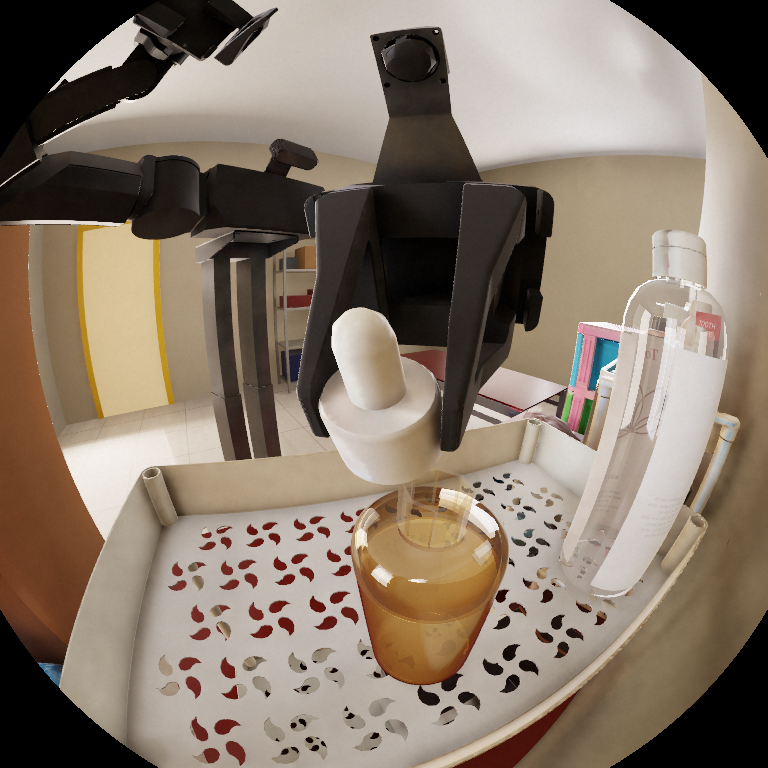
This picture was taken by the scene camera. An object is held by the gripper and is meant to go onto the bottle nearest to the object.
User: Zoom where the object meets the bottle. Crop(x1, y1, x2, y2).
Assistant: crop(210, 200, 600, 590)
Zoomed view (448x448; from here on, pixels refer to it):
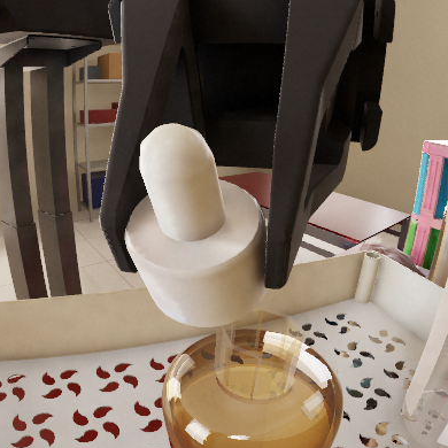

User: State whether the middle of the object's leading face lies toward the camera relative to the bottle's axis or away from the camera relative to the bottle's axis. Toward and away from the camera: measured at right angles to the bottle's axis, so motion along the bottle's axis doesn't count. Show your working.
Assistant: Lower end at (208, 273), bottle at (260, 330)
Gap along the axis ≈ 15.3 mm
Pushed straight on, it lands at (206, 334)
Its miss has a component of 8.3 px toward the camera
Scale that way ≈ 2.69 px/mm
Offset = 8.3 / 2.69 = 3.1 mm
Final answer: Toward

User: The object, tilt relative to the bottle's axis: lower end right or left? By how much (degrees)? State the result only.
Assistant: Right, 4°

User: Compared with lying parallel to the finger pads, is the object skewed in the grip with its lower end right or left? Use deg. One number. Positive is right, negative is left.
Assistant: 0

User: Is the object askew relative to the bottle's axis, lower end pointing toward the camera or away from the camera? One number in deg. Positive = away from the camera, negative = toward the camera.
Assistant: 25

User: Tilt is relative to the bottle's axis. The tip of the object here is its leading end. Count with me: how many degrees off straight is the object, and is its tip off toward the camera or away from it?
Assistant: 25 degrees, away from the camera.

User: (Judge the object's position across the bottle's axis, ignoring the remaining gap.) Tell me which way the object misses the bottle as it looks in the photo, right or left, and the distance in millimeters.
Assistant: Left, 12.0 millimeters

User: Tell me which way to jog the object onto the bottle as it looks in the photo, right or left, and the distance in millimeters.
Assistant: Right, 12.0 millimeters
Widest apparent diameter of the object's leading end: 122 px
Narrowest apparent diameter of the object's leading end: 96 px
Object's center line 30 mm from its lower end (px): (190, 144)
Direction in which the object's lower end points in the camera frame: [0.10, 0.74, 0.67]
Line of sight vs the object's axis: 38°
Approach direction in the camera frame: [-0.02, 0.95, 0.31]
